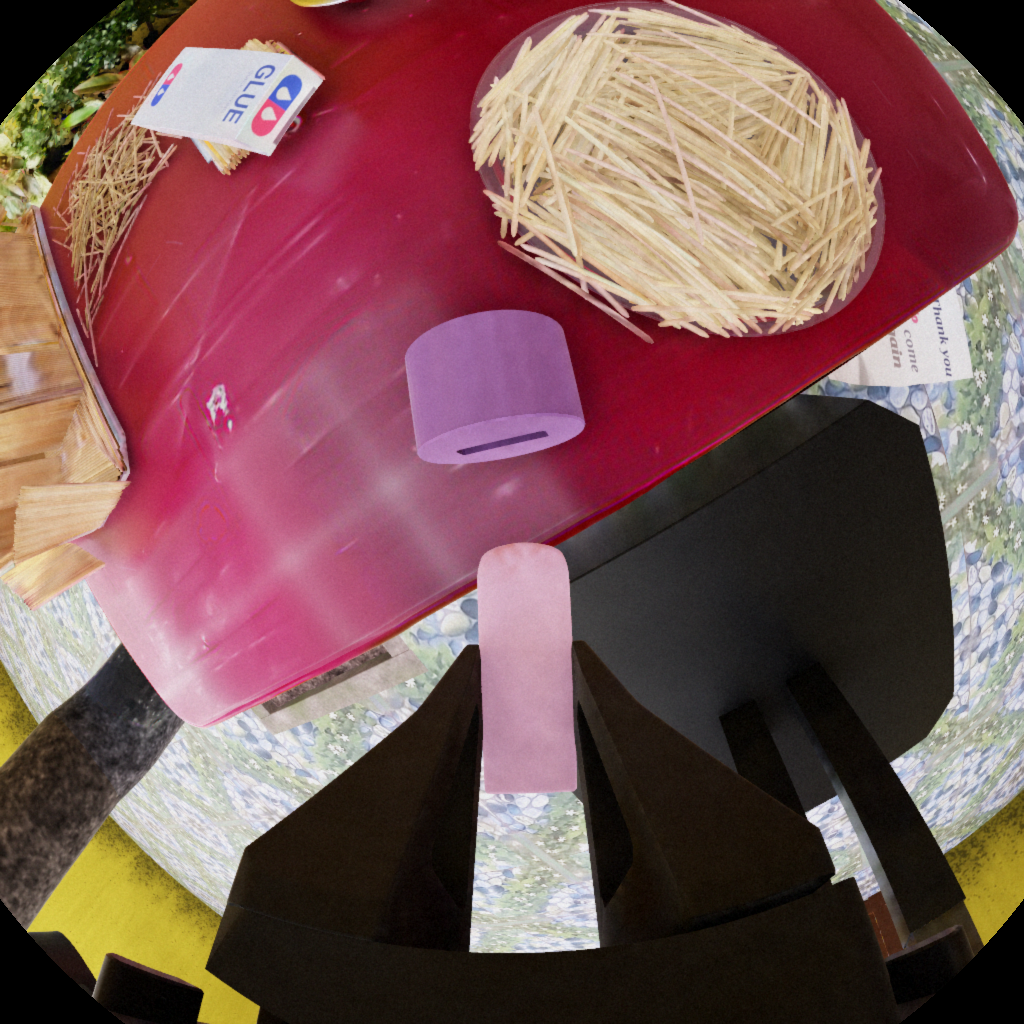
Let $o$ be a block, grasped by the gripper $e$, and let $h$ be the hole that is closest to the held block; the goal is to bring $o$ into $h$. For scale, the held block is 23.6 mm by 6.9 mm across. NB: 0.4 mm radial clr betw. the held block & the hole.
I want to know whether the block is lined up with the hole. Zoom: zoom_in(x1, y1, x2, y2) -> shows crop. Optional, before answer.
zoom_in(260, 300, 750, 790)
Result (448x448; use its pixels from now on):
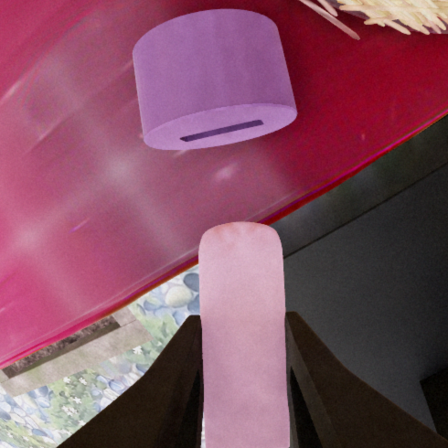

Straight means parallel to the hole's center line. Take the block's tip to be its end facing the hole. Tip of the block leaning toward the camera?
No

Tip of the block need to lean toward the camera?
Yes

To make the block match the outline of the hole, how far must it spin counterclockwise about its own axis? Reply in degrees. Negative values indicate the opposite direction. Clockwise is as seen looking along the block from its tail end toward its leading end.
11

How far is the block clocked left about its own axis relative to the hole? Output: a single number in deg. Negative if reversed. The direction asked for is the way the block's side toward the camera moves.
-11

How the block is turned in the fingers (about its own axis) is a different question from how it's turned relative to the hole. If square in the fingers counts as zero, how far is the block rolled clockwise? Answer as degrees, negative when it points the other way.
-1

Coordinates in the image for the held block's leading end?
(239, 223)

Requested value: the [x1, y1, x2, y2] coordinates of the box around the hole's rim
[177, 119, 264, 142]

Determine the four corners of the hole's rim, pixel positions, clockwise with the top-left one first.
(177, 138), (260, 119), (264, 124), (186, 142)

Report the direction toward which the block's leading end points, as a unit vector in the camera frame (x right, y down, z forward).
[-0.04, -0.96, 0.27]

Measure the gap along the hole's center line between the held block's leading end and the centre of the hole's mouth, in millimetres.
27

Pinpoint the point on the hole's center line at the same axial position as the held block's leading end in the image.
(238, 223)

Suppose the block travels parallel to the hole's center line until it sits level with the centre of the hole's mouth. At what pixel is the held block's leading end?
(222, 132)

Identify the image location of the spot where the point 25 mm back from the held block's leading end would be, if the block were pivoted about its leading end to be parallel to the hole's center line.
(254, 306)
